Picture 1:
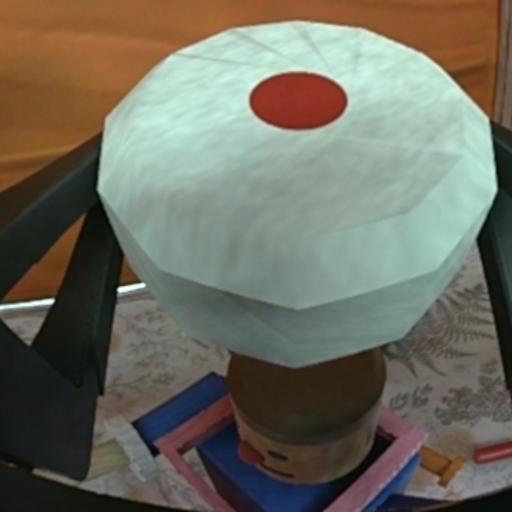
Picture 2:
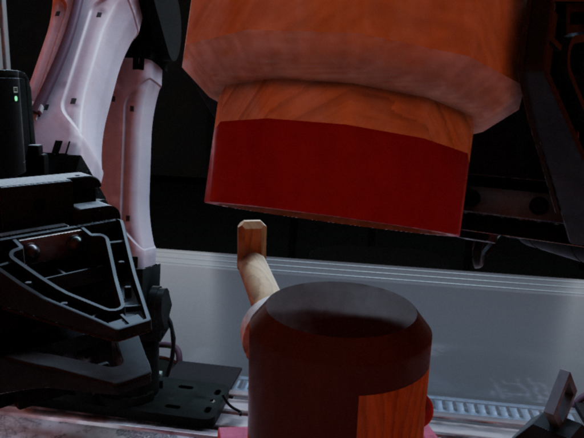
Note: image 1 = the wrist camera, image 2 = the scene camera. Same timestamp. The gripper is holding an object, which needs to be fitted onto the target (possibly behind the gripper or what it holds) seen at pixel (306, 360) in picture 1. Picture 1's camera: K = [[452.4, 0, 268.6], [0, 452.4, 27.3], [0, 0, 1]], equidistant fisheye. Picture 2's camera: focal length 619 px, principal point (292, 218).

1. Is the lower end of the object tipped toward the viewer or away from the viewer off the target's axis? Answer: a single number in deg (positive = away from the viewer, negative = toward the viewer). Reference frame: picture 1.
15
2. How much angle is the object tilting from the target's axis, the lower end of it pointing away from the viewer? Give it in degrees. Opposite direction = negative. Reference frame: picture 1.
15
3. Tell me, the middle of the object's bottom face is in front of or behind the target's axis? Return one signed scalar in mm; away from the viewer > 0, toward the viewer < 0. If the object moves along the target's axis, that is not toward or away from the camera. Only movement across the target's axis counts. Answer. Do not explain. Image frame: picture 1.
12.1
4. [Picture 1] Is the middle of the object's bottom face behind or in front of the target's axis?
Behind
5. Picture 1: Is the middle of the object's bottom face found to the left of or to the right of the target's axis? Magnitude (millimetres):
2.3 mm left
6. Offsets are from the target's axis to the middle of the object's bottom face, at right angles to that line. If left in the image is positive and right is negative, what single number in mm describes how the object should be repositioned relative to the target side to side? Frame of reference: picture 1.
-2.3 mm
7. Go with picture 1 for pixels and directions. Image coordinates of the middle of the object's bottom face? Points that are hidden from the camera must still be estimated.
(294, 273)
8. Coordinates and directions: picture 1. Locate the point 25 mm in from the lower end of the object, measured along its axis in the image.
(296, 218)
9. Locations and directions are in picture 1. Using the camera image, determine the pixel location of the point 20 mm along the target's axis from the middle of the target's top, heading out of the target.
(305, 318)
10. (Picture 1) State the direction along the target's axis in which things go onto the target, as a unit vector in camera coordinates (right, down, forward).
[0.06, 0.98, 0.21]
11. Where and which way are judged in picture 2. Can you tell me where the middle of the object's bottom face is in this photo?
(330, 219)
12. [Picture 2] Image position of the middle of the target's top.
(340, 306)
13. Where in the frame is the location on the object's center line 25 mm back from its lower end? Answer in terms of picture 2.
(345, 110)
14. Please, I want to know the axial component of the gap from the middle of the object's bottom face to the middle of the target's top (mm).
25.1
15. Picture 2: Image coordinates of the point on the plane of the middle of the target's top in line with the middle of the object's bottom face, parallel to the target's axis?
(325, 324)
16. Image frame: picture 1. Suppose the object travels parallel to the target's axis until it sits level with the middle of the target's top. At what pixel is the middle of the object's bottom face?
(297, 330)
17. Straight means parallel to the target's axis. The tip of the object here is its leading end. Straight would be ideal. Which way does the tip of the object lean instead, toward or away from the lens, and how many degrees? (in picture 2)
Toward the lens, 15°
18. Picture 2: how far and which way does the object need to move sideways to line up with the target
3.5 mm right
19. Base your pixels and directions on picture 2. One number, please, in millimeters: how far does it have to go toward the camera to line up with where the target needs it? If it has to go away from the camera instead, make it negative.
-11.9 mm
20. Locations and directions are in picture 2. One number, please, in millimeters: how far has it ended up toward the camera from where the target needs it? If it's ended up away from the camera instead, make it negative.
+11.9 mm
